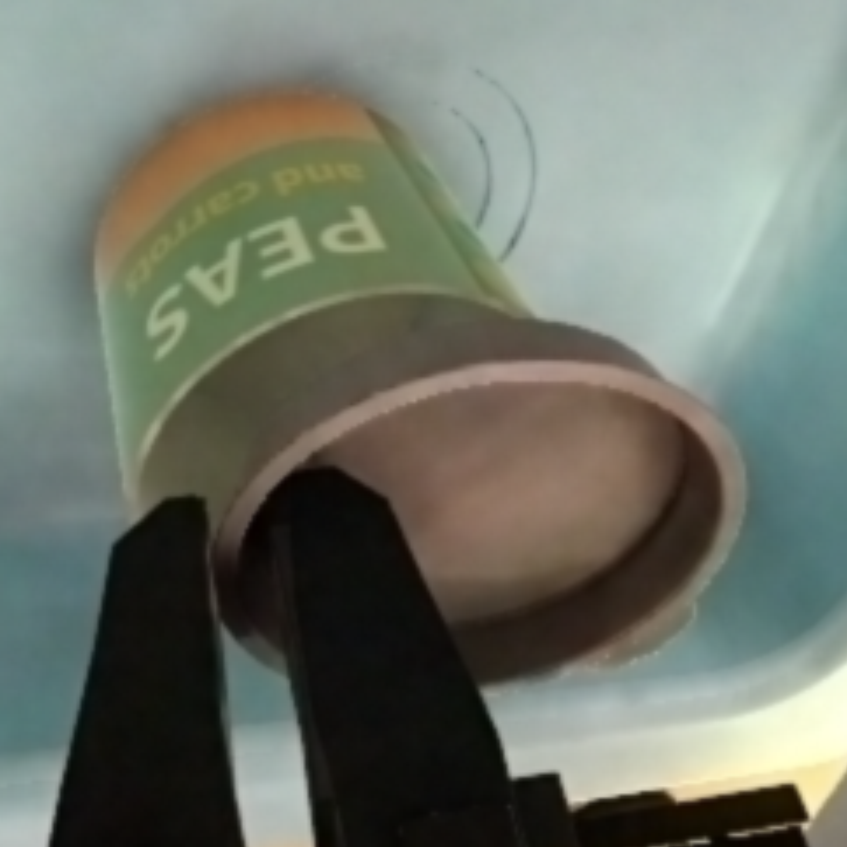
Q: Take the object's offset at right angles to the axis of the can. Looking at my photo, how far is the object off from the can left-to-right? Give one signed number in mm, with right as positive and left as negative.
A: +11 mm
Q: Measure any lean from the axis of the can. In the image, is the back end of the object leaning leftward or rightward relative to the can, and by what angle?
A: Leftward, 8°
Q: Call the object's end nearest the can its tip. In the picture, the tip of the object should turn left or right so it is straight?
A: left
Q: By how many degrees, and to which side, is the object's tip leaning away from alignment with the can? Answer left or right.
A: 8 degrees, right
